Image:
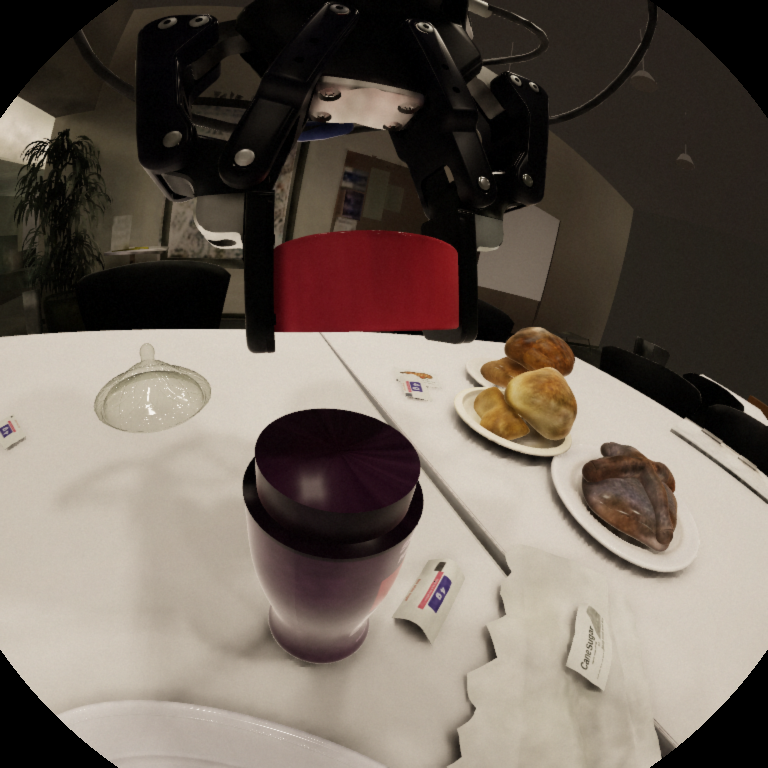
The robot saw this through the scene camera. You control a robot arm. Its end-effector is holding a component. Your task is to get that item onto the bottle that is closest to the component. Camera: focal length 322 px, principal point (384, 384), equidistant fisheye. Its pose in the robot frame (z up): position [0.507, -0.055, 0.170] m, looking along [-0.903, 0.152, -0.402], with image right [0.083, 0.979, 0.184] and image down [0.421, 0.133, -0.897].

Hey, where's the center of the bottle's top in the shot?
(338, 450)

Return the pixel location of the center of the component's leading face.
(363, 327)

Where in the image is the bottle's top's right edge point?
(420, 461)

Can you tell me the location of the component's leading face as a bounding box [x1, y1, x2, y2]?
[269, 324, 458, 332]

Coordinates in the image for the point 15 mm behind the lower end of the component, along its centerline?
(363, 271)

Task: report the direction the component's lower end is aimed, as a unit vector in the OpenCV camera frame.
[0.01, 0.98, 0.21]

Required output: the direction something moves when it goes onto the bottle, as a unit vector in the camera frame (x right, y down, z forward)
[-0.18, 0.90, 0.40]

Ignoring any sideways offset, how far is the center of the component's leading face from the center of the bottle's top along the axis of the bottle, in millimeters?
27.6 mm

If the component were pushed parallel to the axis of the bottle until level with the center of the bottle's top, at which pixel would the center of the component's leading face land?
(349, 416)

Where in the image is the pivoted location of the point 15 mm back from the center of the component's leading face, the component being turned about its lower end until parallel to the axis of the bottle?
(373, 271)

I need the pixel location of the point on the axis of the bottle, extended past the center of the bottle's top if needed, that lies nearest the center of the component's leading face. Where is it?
(354, 346)

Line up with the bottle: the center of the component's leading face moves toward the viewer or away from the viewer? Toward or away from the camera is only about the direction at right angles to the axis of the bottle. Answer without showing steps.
toward

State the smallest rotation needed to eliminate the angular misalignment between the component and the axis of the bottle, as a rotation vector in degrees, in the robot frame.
[-10, 13, 0]

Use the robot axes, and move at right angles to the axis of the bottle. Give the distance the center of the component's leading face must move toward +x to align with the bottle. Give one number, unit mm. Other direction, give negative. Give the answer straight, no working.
+17.5

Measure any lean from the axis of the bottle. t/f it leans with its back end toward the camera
false

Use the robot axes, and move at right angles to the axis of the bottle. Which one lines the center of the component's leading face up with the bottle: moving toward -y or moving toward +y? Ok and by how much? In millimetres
2.4 mm -y

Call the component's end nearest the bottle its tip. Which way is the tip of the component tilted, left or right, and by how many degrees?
Right, 10 degrees

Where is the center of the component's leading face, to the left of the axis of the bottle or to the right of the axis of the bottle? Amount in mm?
1.4 mm right

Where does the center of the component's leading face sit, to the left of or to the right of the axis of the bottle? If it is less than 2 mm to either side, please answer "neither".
neither
